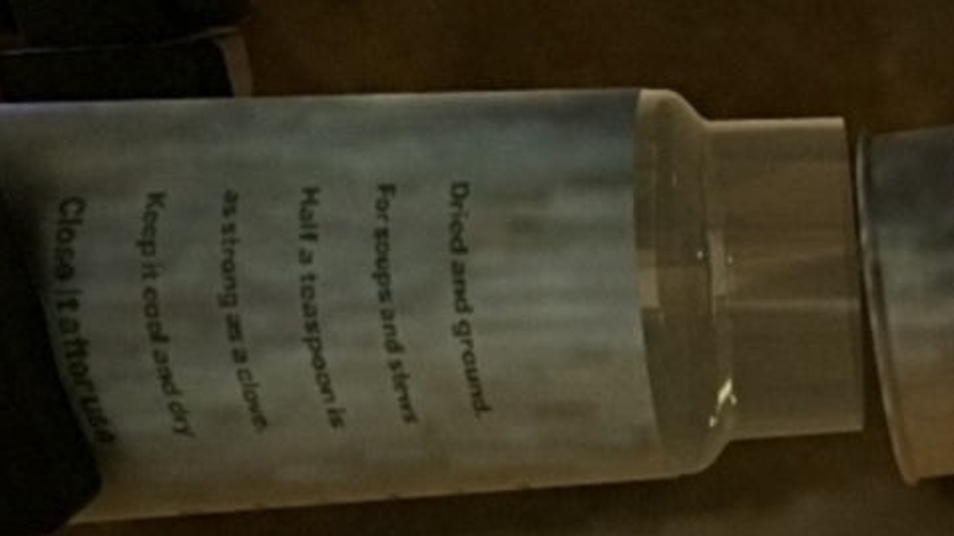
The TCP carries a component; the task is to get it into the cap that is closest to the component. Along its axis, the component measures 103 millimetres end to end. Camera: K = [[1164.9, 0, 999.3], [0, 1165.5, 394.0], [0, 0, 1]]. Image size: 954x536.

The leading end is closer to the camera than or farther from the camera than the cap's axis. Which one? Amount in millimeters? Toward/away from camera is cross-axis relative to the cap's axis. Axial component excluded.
Can't tell exactly from this view: somewhere between 3 mm closer and 9 mm farther. I'd look again from closer, or from another side.
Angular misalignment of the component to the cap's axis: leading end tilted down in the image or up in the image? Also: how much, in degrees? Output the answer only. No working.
4° down
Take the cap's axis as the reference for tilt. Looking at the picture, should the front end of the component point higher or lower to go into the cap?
higher
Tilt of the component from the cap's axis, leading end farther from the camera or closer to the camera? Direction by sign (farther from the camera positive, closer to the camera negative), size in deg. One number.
8
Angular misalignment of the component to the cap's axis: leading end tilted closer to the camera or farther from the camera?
Farther
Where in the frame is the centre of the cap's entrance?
(888, 310)
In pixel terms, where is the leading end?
(851, 276)
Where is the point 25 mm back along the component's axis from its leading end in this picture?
(628, 287)
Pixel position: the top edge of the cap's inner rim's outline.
(864, 136)
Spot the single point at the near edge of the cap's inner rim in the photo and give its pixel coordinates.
(872, 315)
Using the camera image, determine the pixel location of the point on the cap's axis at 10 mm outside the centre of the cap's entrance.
(801, 320)
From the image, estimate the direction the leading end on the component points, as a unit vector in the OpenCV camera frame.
[0.99, -0.07, 0.16]
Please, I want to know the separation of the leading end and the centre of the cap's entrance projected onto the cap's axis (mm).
4
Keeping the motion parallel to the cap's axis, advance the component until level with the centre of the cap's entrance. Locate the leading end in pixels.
(884, 272)
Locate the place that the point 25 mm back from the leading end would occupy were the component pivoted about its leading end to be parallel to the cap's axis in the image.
(637, 303)
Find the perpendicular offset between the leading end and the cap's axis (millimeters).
5
